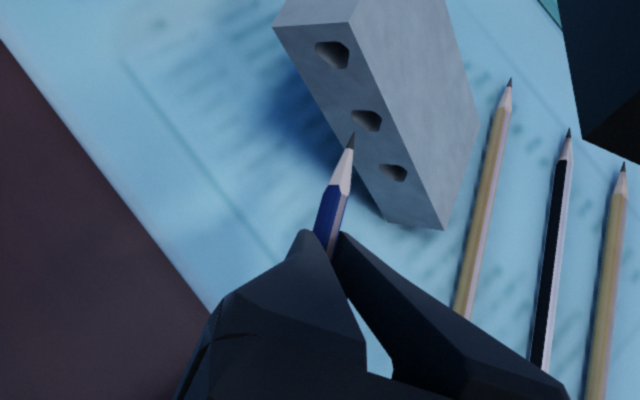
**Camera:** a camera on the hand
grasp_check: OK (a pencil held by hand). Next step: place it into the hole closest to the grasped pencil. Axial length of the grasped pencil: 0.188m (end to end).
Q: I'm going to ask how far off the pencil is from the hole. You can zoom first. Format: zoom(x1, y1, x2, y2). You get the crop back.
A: zoom(260, 40, 420, 200)
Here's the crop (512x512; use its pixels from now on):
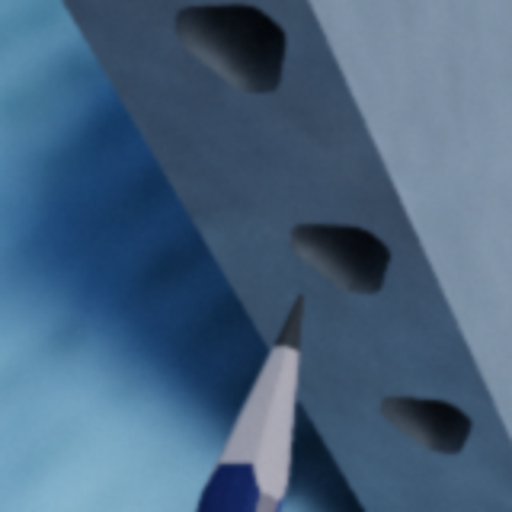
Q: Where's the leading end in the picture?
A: (301, 295)
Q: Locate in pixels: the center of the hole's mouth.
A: (342, 256)
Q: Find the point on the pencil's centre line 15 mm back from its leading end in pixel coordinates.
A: (261, 444)
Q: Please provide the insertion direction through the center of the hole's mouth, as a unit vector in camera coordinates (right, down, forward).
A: [0.38, -0.83, 0.42]
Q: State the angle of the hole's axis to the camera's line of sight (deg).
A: 56.1°
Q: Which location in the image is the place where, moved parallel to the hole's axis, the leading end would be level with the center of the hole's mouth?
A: (318, 257)
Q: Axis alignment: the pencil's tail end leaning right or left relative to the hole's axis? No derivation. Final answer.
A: right
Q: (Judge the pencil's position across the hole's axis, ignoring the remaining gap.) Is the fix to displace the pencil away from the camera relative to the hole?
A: No
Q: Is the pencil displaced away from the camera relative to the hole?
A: Yes
